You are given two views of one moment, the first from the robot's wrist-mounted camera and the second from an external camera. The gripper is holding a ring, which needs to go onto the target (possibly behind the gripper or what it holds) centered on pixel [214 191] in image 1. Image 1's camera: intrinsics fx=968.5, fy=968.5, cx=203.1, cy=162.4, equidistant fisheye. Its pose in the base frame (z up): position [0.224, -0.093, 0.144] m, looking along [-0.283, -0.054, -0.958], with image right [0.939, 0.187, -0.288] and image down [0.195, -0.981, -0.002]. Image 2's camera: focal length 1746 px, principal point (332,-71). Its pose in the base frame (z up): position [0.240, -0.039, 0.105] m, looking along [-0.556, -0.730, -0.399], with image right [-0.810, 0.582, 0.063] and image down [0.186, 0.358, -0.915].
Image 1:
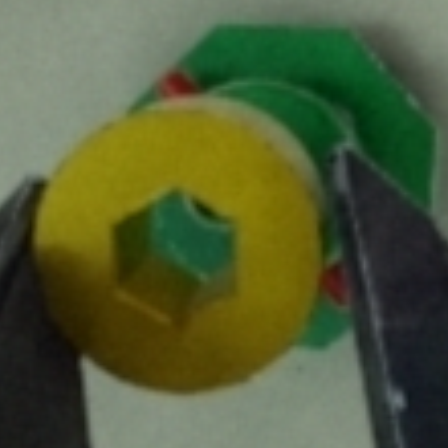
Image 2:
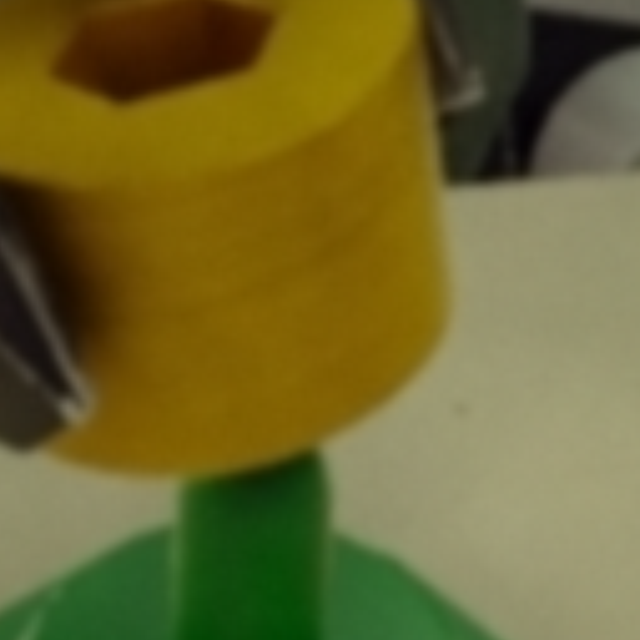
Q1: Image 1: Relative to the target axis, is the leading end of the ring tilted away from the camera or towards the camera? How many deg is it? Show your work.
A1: Leading end at (202,221)
10 mm back along its center line: (187,241)
If it were straight, that would be at (171,227)
The difference has a component of 12.8 px towards the camera
At about 10.07 px/mm, that's 12.8 / 10.07 = 1.3 mm
Its tail end leans asin(1.3 / 10) = 7° that way, so its leading end points away from the camera
=> away, 7 degrees

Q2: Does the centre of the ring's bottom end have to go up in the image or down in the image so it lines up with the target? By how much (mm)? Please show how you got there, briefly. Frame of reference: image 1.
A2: Leading end at (202,221), target at (214,191)
Gap along the axis ≈ 7.2 mm
Pushed straight on, it lands at (221,217)
Its miss has a component of 26.9 px down in the image
Scale that way ≈ 8.99 px/mm
Offset = 26.9 / 8.99 = 3.0 mm
=> up, 3.0 mm

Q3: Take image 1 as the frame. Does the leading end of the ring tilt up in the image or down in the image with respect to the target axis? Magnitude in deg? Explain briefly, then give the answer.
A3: Leading end at (202,221)
10 mm back along its center line: (187,241)
If it were straight, that would be at (171,227)
The difference has a component of 15.9 px down in the image
At about 10.61 px/mm, that's 15.9 / 10.61 = 1.5 mm
Its tail end leans asin(1.5 / 10) = 9° that way, so its leading end points up in the image
=> up, 9 degrees
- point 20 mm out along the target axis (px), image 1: (153,197)
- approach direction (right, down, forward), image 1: [0.29, 0.00, 0.96]
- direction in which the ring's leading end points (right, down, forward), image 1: [0.14, -0.13, 0.98]
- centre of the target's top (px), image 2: (258,437)
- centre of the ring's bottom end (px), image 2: (217,312)
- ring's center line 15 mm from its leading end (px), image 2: (169,72)
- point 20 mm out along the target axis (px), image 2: (277,122)
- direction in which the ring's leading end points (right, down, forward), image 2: [0.13, 0.90, 0.41]
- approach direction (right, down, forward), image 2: [-0.06, 0.91, 0.40]
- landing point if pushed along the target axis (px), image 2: (212,418)
